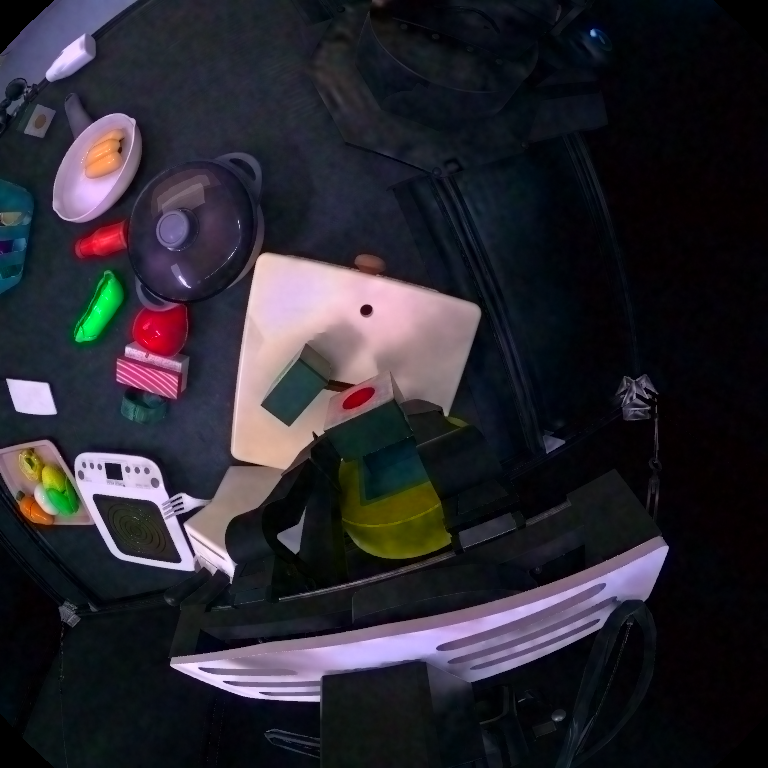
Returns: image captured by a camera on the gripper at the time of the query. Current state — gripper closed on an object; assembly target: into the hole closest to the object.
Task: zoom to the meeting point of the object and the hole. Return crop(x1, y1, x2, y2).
crop(310, 370, 480, 540)
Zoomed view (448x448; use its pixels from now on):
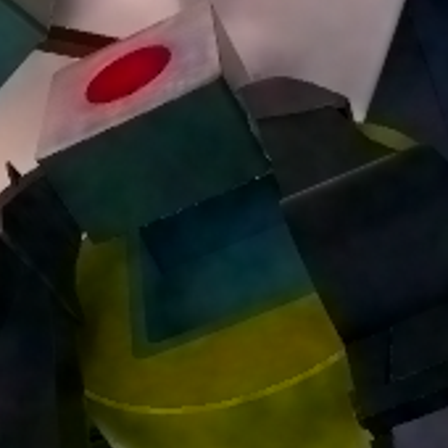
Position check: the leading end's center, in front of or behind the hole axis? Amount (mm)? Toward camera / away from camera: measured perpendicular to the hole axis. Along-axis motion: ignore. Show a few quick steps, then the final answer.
Leading end at [178, 160], hole at [236, 244]
Gap along the axis ≈ 13.6 mm
Pushed straight in, it lands at [204, 212]
Its miss has a component of 43.0 px away from the viewer
Scale that way ≈ 2.72 px/mm
Offset = 43.0 / 2.72 = 15.8 mm
=> Behind, 15.8 mm
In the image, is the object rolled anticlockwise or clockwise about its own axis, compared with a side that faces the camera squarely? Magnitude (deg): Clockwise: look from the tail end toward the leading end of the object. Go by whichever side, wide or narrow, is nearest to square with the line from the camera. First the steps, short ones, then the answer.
Across its leading end, its midline runs from [96, 195] to [262, 122]
Square to the camera, that would run from [98, 206] to [257, 113]
So it's rolled about 14° clockwise
=> Clockwise, 14°
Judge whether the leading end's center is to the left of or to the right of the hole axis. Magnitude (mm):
Left, 2.7 mm
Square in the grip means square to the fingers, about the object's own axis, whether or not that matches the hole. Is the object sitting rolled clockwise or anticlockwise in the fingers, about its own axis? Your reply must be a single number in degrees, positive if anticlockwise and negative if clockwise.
0
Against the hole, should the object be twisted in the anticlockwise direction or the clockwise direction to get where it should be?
anticlockwise
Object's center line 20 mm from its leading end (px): [130, 79]
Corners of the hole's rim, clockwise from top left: [137, 227], [310, 156], [356, 263], [147, 346]
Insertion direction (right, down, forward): [0.39, 0.85, 0.36]
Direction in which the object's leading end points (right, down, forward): [0.44, 0.82, 0.38]
